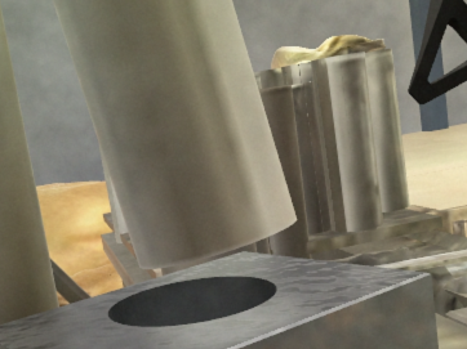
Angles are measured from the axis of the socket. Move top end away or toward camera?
toward
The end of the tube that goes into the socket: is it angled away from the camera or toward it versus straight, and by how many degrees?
Toward the camera, 3°
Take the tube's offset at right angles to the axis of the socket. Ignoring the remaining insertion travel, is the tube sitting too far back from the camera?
Yes.
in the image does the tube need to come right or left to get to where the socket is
left
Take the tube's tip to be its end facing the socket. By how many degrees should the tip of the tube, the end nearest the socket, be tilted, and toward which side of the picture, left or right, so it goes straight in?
8° to the left
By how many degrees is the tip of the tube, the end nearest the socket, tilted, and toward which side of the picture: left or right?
8° to the right
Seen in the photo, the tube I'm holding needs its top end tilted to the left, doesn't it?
No
